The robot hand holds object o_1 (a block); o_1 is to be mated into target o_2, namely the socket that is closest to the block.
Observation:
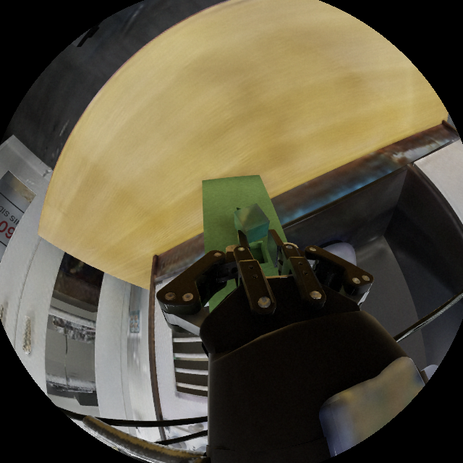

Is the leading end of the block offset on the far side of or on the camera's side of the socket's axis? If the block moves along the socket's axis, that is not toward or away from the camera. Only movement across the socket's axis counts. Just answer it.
far side
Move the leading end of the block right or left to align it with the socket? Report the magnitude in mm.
5.3 mm right
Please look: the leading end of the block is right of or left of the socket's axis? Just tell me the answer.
left
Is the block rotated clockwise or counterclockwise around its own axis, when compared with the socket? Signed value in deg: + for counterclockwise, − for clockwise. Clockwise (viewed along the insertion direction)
16
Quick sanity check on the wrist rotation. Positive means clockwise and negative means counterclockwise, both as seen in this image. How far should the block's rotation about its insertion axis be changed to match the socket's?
16°
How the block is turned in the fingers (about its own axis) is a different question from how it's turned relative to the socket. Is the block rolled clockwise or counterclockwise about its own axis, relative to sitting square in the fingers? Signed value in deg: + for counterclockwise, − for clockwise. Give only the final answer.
22
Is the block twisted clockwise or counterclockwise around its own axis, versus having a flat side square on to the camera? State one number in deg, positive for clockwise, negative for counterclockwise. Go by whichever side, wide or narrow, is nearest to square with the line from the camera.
-31
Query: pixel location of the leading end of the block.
(250, 231)
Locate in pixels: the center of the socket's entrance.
(252, 253)
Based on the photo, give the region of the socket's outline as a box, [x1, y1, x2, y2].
[238, 240, 268, 266]
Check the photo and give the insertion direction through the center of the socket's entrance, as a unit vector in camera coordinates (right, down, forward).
[0.03, 0.60, 0.80]
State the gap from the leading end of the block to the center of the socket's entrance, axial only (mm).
16.4
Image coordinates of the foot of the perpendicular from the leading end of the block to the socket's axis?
(254, 244)
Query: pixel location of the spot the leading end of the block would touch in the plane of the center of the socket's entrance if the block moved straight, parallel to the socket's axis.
(249, 240)
